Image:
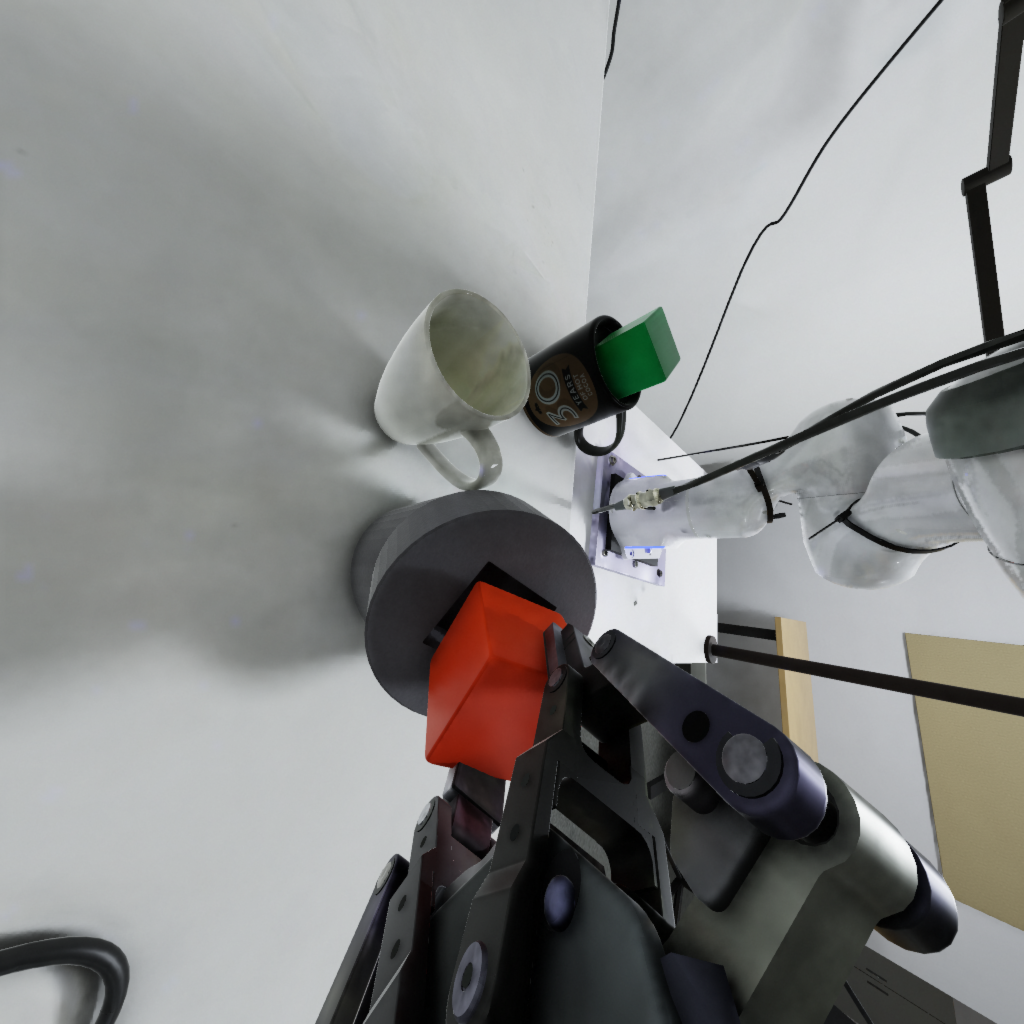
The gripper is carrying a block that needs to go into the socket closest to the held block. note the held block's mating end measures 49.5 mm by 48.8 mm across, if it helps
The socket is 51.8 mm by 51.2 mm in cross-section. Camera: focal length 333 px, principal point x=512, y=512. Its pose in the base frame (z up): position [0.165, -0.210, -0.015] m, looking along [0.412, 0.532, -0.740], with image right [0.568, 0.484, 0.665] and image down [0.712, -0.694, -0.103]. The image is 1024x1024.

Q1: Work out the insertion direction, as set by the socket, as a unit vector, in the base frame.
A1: [0.00, 0.52, -0.85]
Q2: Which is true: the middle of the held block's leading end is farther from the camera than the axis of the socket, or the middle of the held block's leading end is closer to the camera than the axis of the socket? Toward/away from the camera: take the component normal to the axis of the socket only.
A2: Farther
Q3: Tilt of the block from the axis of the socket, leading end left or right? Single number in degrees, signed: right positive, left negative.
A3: 8.0
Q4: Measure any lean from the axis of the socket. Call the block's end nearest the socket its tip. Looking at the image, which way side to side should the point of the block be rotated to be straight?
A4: Left
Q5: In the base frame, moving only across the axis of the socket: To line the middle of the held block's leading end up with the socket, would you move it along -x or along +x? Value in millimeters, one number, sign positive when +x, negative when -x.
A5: -2
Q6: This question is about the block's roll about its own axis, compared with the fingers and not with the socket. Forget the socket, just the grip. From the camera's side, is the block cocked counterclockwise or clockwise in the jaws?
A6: counterclockwise
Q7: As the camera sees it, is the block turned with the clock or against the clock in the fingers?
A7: against
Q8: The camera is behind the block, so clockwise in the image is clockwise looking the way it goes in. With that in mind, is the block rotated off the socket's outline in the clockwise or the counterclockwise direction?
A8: It's rotated off in the counterclockwise direction.
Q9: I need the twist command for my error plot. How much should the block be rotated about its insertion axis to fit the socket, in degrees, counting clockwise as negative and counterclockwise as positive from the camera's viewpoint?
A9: -11.8°
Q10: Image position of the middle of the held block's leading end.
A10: x=496, y=636
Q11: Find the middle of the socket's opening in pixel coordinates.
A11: x=493, y=624
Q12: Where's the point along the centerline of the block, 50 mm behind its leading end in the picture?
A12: x=515, y=728
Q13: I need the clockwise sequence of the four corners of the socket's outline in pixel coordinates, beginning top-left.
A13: x=488, y=560, x=557, y=607, x=497, y=680, x=421, y=642
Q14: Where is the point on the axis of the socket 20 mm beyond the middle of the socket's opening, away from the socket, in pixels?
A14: x=504, y=649
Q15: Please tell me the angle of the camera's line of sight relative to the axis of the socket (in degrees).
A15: 37.9°
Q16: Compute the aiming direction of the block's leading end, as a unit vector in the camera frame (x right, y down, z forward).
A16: [-0.18, -0.31, 0.93]
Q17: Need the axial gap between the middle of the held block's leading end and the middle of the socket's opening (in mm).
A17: 7 mm
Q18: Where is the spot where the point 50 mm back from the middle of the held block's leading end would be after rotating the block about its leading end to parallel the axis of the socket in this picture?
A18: x=534, y=721
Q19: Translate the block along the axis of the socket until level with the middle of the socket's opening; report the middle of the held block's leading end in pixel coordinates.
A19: x=493, y=628
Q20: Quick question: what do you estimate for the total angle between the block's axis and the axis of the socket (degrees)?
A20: 8.1°
